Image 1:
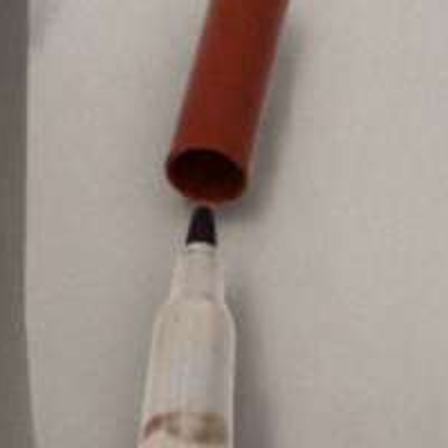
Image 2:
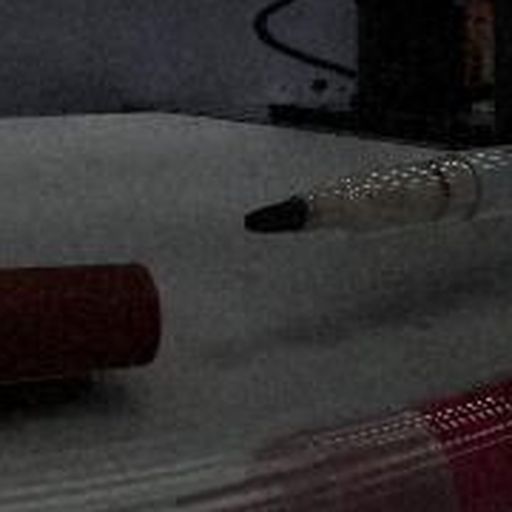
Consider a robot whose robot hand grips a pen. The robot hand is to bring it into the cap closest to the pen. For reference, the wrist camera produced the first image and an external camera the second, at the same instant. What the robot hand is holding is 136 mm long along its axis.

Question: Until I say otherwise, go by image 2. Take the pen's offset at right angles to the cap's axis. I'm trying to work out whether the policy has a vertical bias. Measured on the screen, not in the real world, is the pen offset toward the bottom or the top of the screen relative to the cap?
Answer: Top
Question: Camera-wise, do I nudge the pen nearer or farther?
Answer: farther
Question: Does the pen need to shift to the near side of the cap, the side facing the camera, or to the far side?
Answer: far
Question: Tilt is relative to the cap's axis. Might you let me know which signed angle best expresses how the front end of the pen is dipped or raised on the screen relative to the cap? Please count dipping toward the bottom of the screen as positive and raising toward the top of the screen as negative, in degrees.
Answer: +5°
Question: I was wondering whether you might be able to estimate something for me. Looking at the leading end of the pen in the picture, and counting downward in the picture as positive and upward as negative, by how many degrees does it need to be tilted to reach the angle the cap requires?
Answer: -5°
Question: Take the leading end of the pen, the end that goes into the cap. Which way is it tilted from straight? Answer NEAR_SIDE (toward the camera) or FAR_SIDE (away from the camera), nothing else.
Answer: NEAR_SIDE
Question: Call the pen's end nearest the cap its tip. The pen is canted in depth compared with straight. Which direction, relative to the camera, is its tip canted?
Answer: Toward the camera
